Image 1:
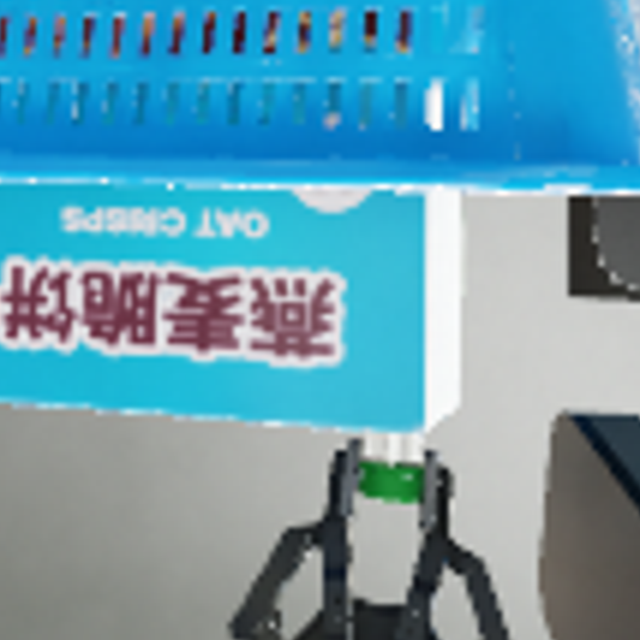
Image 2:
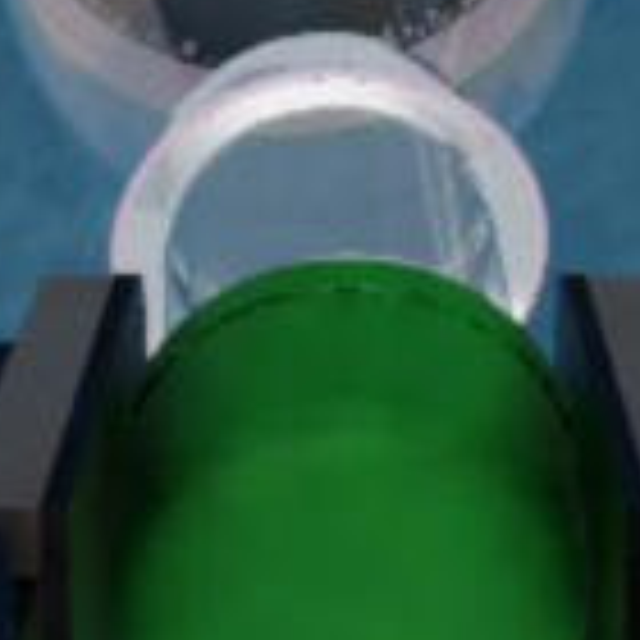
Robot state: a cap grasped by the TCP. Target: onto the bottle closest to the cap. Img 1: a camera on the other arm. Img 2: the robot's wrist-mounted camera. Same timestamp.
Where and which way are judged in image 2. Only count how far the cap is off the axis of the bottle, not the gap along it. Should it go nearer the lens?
Yes
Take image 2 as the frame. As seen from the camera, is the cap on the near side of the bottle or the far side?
far
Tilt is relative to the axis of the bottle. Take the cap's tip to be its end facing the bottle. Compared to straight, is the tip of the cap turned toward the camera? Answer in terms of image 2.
No
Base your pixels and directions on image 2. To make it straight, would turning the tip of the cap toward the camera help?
Yes
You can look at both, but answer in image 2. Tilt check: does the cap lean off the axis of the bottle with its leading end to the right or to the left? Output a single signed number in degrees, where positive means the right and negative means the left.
3
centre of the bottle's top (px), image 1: (392, 459)
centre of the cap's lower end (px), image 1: (393, 462)
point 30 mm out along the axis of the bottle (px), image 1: (392, 522)
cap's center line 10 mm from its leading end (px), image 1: (391, 483)
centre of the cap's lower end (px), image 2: (348, 450)
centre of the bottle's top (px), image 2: (346, 402)
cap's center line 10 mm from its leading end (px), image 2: (348, 547)
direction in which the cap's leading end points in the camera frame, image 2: [-0.01, -0.34, 0.94]
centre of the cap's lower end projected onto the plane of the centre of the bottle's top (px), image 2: (346, 430)
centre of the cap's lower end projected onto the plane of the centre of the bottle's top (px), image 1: (393, 458)
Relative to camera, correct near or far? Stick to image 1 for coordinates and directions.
Near
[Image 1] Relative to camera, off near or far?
Far
